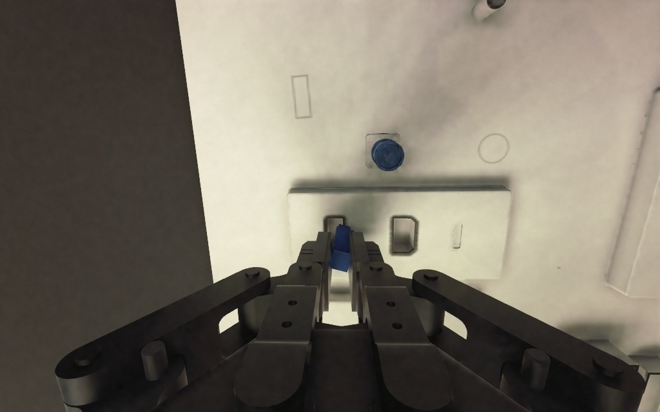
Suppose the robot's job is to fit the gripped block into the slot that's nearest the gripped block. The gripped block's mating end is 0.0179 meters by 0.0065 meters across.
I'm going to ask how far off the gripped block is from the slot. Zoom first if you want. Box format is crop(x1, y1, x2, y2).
crop(280, 180, 380, 280)
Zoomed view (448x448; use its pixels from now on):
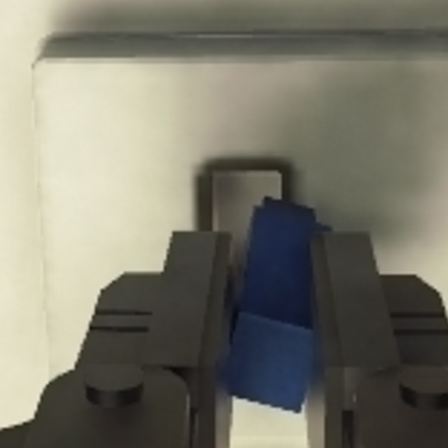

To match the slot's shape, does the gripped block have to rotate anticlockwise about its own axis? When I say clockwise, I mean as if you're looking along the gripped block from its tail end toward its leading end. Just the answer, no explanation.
Yes

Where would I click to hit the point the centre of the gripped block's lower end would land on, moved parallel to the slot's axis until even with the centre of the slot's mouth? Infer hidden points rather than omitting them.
[272, 266]

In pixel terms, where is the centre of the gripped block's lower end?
[272, 269]

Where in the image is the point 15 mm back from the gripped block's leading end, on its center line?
[272, 319]

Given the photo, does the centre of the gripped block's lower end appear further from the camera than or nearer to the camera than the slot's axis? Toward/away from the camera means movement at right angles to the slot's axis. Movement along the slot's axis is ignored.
Further

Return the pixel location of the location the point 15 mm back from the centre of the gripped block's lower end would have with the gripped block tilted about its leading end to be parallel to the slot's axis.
[271, 320]

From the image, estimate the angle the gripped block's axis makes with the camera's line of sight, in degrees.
22

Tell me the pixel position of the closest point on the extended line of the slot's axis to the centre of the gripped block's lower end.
[248, 253]

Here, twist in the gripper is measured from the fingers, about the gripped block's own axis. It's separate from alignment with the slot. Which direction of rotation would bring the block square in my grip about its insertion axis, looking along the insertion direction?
Counterclockwise

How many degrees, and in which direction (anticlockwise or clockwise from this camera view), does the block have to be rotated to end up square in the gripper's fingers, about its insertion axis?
13°, anticlockwise

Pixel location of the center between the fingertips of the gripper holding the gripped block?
[269, 338]

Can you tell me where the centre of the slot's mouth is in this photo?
[248, 250]

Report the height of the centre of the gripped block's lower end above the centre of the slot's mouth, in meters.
0.001

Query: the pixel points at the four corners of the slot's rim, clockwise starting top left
[212, 173], [283, 173], [283, 325], [214, 325]

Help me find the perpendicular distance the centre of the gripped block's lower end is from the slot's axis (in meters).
0.004
